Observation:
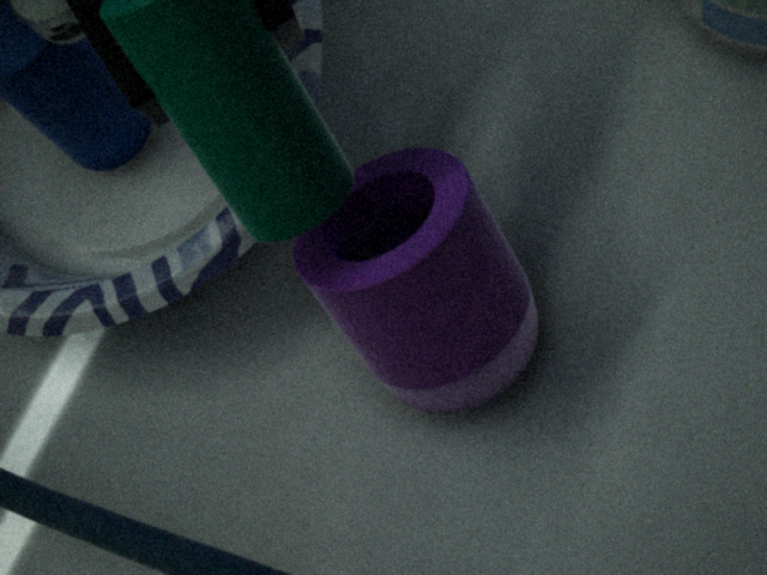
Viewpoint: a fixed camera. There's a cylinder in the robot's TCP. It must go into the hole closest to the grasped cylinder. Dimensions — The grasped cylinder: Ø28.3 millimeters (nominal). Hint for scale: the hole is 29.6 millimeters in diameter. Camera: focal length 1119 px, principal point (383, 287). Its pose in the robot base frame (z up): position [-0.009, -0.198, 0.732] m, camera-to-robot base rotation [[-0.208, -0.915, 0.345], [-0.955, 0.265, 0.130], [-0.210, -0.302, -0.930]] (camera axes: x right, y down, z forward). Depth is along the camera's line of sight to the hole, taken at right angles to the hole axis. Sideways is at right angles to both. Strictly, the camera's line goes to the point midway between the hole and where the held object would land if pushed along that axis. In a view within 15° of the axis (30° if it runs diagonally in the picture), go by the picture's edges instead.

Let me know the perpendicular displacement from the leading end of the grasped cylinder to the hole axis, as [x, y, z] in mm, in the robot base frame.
[3.0, -13.0, 1.0]
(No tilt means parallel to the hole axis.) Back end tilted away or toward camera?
away
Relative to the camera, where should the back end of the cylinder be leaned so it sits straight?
Toward the camera
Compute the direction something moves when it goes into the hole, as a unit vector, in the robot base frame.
[-0.48, -0.18, -0.86]
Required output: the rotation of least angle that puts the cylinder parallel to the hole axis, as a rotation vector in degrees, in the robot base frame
[0, -6, 1]
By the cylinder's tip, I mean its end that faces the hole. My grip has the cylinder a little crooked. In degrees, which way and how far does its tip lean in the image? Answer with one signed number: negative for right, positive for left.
2°
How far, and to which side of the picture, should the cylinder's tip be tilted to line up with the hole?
2° to the right
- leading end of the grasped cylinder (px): (302, 204)
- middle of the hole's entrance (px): (378, 215)
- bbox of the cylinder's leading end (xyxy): [249, 165, 356, 245]
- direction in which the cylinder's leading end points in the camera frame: [0.45, 0.72, 0.52]
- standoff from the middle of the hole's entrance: 13 mm
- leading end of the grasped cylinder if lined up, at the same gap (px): (352, 175)
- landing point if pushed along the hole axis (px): (329, 243)
